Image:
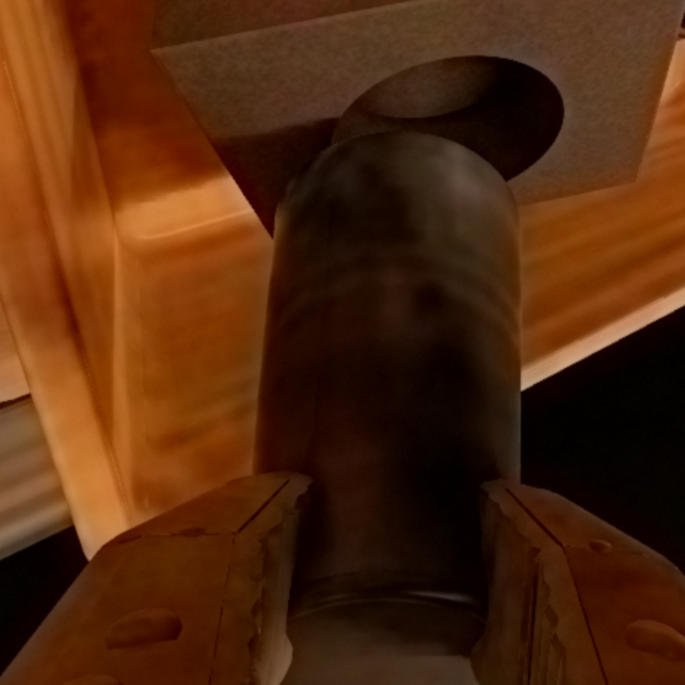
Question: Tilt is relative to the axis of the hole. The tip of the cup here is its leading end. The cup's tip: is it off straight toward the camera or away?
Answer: Away, by 23°.
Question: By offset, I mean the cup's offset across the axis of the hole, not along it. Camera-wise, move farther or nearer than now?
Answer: Nearer
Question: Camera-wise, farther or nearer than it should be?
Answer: Farther
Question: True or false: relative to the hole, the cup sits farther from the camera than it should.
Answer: True
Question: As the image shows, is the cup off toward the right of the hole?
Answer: No
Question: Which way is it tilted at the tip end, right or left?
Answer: right
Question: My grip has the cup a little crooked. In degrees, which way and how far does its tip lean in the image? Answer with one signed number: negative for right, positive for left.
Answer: -6°
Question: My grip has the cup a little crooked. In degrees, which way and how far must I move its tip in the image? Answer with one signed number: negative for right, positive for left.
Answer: 6°
